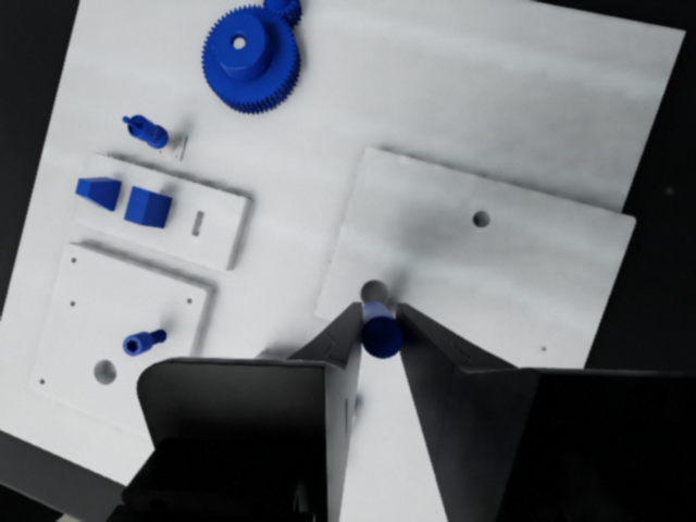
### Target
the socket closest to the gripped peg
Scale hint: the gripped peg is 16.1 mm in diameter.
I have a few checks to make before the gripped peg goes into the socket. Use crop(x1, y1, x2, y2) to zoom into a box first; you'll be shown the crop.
crop(320, 260, 430, 370)
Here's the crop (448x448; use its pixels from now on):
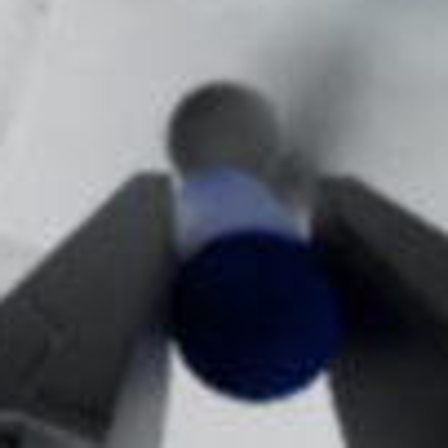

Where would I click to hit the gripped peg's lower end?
(221, 224)

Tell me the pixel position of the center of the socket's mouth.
(225, 140)

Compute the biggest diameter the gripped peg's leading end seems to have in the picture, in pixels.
115

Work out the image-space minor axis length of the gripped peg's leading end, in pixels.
113

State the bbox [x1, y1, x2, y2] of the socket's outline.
[166, 82, 284, 198]

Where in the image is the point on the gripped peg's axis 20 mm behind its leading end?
(232, 252)

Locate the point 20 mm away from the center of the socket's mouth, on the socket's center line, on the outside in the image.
(226, 164)

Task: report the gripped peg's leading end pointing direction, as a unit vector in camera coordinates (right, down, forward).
[0.04, 0.05, 1.00]

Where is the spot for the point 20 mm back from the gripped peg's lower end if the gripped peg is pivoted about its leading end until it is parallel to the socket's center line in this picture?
(222, 262)

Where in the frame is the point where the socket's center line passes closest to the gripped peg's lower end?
(225, 142)

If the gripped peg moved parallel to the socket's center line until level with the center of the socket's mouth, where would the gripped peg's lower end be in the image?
(221, 221)

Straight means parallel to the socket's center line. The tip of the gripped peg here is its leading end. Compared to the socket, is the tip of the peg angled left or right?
Left.

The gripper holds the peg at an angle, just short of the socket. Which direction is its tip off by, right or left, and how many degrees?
Left, 3 degrees

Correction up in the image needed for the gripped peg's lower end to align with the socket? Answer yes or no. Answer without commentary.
Yes

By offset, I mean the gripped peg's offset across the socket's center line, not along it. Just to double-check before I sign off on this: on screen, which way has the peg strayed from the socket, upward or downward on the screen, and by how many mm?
Downward, 12 mm

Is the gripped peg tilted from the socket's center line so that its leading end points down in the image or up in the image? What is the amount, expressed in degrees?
4° down

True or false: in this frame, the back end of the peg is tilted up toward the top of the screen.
True

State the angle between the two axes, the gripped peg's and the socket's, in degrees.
5
